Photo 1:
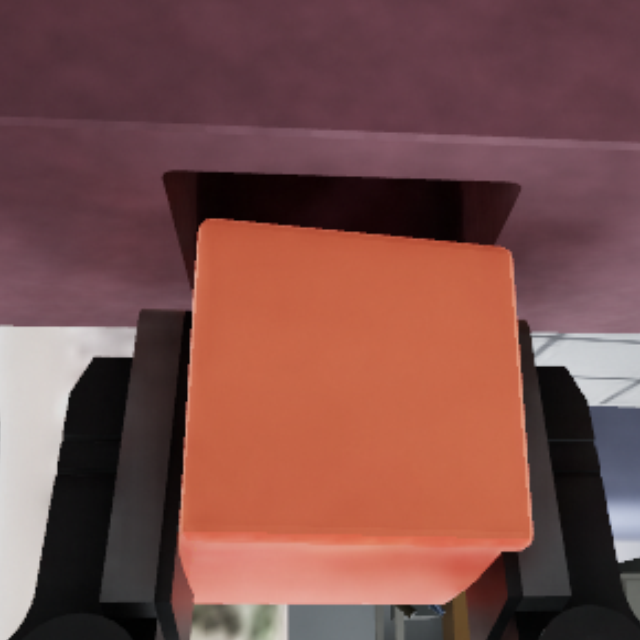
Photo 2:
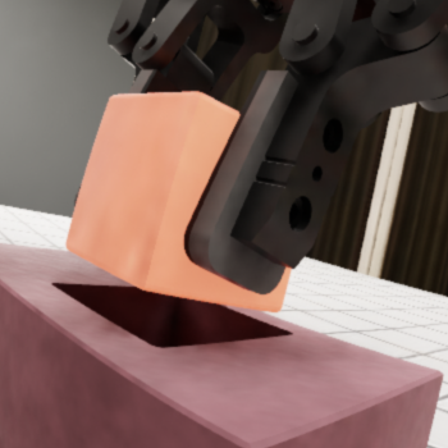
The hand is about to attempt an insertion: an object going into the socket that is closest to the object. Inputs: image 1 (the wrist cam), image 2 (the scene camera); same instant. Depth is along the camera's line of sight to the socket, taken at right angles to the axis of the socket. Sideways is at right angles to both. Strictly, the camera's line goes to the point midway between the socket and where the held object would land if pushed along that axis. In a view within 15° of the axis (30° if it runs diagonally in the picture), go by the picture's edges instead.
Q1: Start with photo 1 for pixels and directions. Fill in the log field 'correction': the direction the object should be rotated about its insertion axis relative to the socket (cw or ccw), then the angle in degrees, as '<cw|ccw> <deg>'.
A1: ccw 7
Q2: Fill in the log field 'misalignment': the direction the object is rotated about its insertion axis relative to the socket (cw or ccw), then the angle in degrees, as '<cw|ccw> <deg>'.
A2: cw 7
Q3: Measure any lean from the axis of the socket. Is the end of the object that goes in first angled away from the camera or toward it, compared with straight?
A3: away
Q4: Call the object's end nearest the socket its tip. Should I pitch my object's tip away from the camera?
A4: No.
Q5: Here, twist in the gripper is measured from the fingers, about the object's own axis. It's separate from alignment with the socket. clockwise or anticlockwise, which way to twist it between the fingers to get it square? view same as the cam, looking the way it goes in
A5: anticlockwise
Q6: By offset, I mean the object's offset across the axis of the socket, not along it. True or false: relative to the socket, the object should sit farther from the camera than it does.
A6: False
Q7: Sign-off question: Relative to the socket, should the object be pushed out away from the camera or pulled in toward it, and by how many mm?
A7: In toward the camera, 1.9 mm
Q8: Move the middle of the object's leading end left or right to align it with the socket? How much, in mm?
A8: 0.2 mm right
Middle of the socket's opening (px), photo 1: (338, 249)
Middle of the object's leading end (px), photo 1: (337, 300)
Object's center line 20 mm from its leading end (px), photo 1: (337, 451)
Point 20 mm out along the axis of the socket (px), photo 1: (340, 403)
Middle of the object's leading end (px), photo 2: (168, 282)
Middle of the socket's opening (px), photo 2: (170, 311)
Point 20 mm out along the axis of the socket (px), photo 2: (187, 218)
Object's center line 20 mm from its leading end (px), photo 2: (193, 190)
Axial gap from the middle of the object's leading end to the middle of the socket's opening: 6.2 mm
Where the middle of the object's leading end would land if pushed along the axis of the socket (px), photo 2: (163, 311)
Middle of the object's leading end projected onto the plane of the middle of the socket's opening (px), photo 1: (337, 255)
